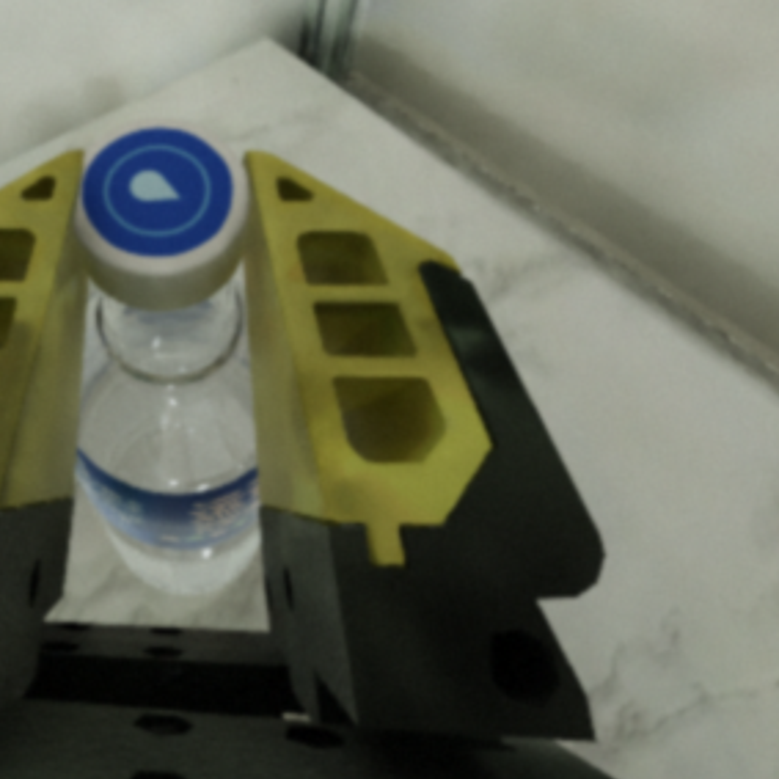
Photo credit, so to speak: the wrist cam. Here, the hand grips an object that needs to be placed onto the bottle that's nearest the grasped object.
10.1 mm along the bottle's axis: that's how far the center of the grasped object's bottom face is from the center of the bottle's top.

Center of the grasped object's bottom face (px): (160, 231)
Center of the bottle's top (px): (165, 274)
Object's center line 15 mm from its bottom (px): (156, 189)
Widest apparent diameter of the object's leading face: 169 px
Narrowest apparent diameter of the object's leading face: 150 px
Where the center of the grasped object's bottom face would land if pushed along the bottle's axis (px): (162, 262)
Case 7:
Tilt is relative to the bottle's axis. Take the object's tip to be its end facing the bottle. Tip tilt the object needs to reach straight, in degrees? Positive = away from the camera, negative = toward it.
-10°
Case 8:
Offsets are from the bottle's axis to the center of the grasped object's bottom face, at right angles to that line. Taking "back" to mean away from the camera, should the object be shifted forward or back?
forward
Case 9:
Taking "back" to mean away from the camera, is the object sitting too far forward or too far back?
too far back
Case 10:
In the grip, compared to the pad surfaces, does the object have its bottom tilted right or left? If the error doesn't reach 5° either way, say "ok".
ok
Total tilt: 10°
